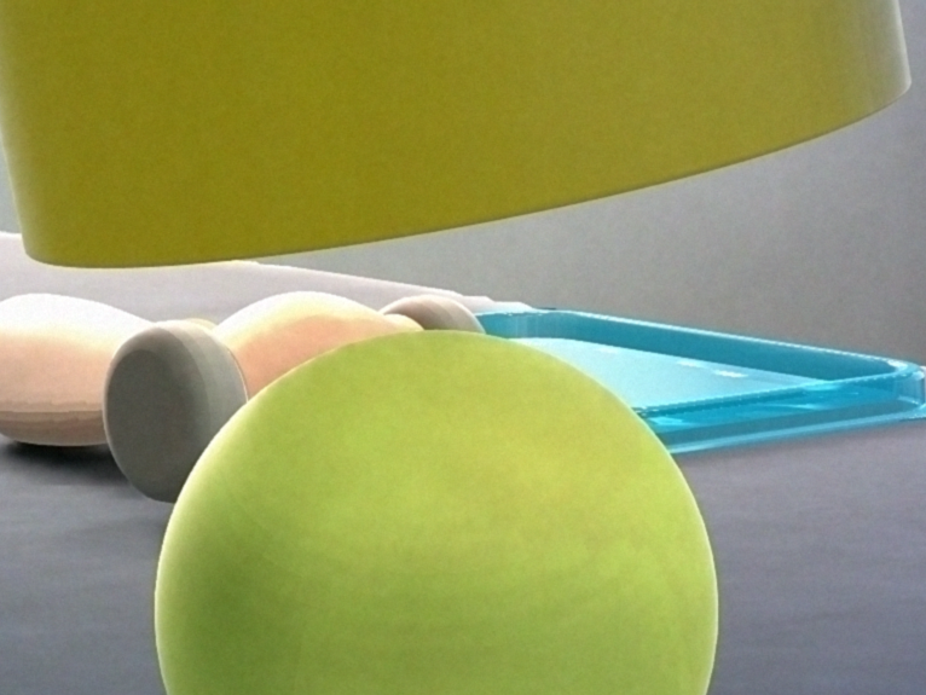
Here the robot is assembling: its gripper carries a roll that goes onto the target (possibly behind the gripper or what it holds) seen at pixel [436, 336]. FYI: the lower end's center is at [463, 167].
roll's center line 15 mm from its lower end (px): [438, 38]
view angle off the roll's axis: 83°
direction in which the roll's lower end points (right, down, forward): [0.19, 0.96, 0.19]
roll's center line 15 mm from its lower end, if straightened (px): [463, 35]
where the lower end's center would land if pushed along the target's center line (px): [462, 328]
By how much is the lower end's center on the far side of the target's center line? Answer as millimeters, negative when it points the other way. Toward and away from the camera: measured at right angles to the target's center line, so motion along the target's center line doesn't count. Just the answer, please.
6
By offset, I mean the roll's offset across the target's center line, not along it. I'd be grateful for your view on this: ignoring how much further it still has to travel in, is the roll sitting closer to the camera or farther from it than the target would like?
farther
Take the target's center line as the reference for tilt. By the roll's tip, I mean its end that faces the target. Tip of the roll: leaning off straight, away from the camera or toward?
Away
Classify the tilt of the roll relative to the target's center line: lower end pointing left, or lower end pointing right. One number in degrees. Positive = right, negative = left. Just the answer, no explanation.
11
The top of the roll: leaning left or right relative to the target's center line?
left
